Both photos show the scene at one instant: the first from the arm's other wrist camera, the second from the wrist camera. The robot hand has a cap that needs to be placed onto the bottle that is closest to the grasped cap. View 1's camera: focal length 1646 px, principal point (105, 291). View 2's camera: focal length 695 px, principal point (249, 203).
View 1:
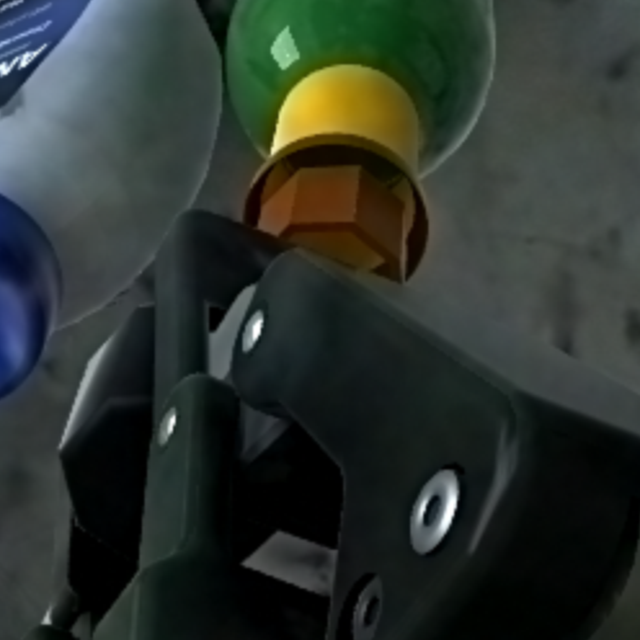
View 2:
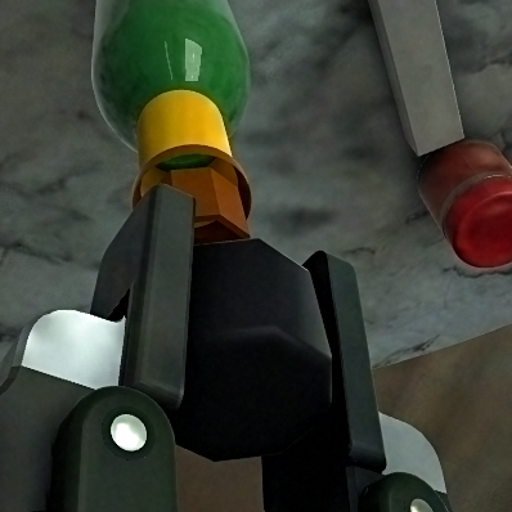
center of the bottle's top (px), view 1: (325, 290)
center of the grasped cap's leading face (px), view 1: (198, 382)
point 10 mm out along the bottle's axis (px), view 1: (320, 326)
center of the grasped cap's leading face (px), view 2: (230, 299)
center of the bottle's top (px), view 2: (200, 257)
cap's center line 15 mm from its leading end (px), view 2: (238, 369)
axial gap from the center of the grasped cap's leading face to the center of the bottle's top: 28 mm
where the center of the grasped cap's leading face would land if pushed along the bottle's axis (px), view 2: (211, 201)
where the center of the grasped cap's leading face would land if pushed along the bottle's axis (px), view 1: (226, 274)

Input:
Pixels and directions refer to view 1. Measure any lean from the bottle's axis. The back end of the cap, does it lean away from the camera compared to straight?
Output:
Yes
